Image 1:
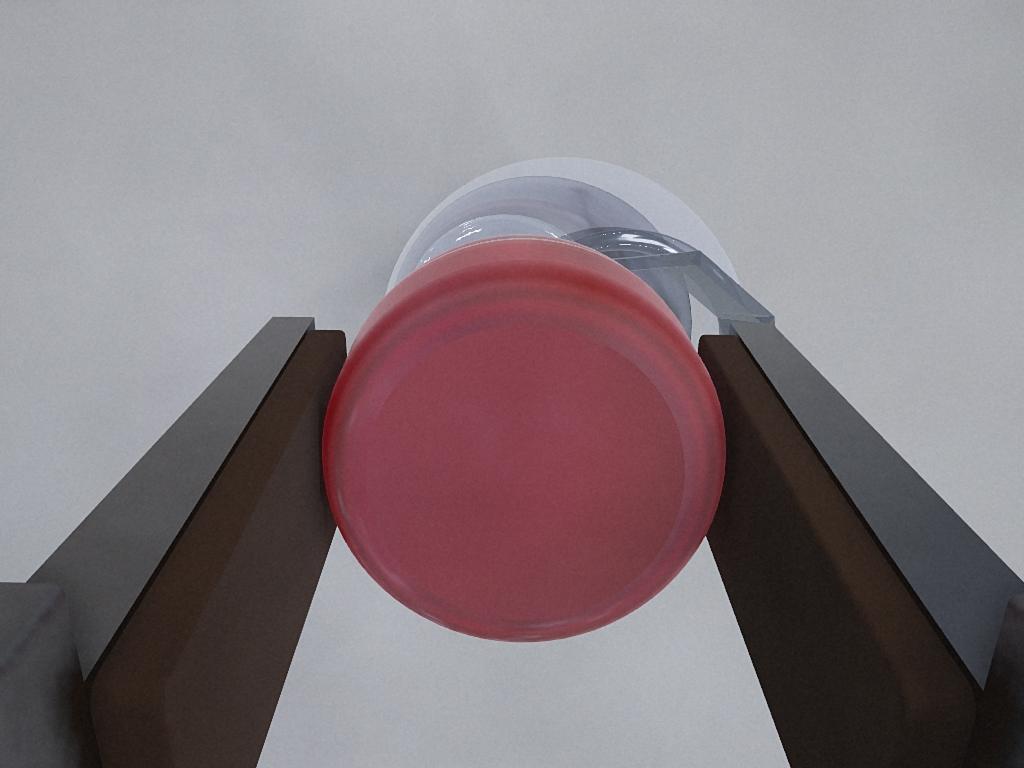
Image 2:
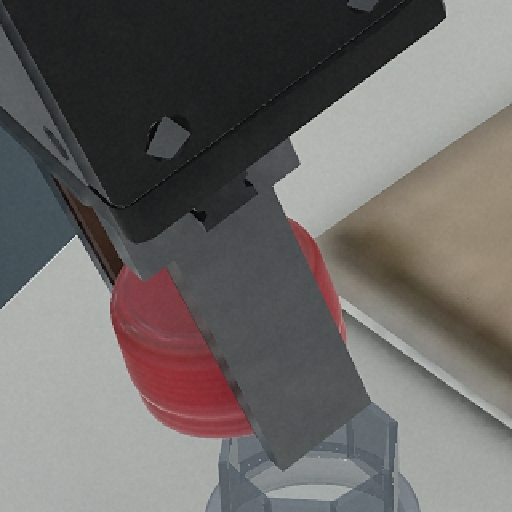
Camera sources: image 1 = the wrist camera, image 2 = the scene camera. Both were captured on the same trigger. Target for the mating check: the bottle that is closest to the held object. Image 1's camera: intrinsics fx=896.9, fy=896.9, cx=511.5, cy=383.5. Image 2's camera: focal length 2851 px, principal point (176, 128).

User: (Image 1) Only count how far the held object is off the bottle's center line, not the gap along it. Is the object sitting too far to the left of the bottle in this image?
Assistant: Yes

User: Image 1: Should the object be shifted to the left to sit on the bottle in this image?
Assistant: No

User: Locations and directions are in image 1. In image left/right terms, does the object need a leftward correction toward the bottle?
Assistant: No

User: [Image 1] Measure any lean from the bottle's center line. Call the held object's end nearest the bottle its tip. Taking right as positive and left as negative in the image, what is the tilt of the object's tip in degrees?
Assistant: 5°

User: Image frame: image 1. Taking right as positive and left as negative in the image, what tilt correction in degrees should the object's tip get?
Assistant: -5°

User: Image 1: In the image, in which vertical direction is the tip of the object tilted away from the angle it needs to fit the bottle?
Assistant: Up

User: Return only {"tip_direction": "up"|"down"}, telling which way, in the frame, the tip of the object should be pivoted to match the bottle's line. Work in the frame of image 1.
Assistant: {"tip_direction": "down"}

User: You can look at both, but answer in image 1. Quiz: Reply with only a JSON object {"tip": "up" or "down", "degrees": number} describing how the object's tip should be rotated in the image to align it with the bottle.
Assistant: {"tip": "down", "degrees": 11}

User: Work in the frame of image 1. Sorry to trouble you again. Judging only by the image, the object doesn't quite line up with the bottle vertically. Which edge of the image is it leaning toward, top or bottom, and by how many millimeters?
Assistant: Bottom, 1 mm

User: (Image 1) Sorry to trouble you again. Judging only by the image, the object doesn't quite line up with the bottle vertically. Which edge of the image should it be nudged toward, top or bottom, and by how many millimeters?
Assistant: Top, 1 mm

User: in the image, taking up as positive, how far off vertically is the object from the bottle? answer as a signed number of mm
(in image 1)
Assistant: -1 mm
